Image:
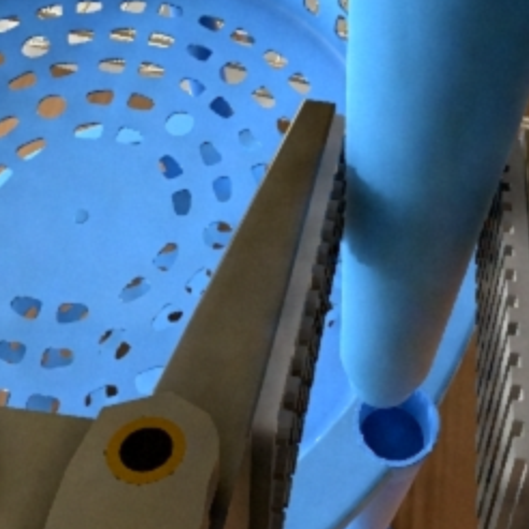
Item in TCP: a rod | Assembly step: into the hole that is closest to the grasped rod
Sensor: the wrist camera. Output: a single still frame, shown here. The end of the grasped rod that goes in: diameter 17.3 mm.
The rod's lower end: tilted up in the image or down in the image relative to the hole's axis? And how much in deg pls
0 degrees
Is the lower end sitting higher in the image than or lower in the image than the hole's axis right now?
higher
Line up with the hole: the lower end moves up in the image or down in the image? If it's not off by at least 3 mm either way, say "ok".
down
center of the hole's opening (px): [396, 421]
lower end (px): [383, 372]
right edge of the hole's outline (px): [433, 422]
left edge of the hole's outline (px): [359, 420]
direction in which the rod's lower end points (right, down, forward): [-0.06, 0.53, 0.85]
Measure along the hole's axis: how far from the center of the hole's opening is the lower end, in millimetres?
Hard to tell from nearly end-on: roughly 9 to 34 mm. A side view would settle it.
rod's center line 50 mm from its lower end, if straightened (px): [396, 305]
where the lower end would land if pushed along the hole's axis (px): [378, 394]
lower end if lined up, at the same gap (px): [402, 401]
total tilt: 0 degrees
